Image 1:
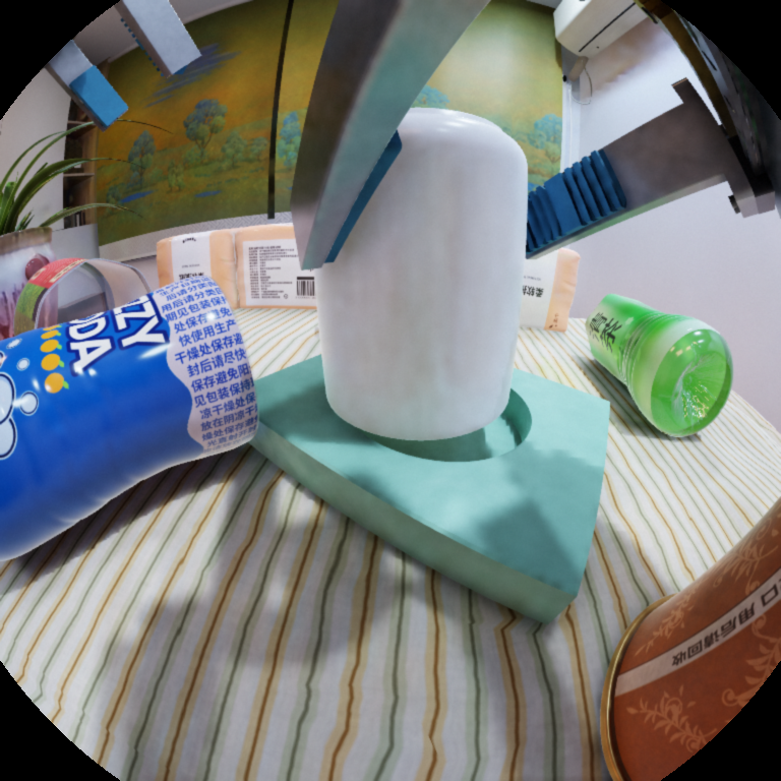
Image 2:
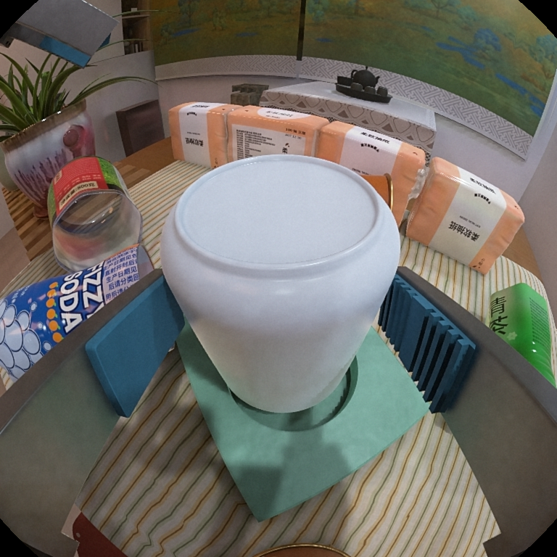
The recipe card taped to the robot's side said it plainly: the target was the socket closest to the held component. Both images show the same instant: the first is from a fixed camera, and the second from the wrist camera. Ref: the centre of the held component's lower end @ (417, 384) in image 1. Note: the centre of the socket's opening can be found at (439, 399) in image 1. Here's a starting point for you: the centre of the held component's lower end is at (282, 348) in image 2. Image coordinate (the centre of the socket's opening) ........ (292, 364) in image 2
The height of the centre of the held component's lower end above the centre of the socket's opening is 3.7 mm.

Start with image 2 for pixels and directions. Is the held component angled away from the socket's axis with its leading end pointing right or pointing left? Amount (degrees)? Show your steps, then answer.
Leading end at (282, 348)
50 mm back along its center line: (281, 296)
If it were straight, that would be at (291, 297)
The difference has a component of 10.1 px left
At about 2.46 px/mm, that's 10.1 / 2.46 = 4.1 mm
Its top leans asin(4.1 / 50) = 5° that way, so its leading end points right
=> right, 5 degrees
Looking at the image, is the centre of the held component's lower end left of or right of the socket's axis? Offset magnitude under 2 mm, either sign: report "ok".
left
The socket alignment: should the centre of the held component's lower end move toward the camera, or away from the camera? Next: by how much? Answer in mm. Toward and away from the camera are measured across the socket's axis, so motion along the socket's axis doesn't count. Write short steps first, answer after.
Image 2: leading end at (282, 348), socket at (292, 364)
Image 1: leading end at (417, 384), socket at (439, 399)
Let g be the gap along the axis, d the offset away from image 2's camera, and s the offset to the right in image 2
s ≈ -7.5 mm
In image 2 it looks 7.1 mm out along the axis: 0.36 g + 0.93 d + 0.07 s = 7.1
In image 1 it looks 4.7 mm out along the axis: 0.87 g + 0.44 d + 0.2 s = 4.7
Solving: g = 3.7 mm, d = 6.8 mm
=> toward, 6.8 mm
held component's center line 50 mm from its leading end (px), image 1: (419, 262)
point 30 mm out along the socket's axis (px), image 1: (448, 329)
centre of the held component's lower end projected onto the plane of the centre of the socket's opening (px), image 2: (282, 350)
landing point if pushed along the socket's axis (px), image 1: (416, 392)
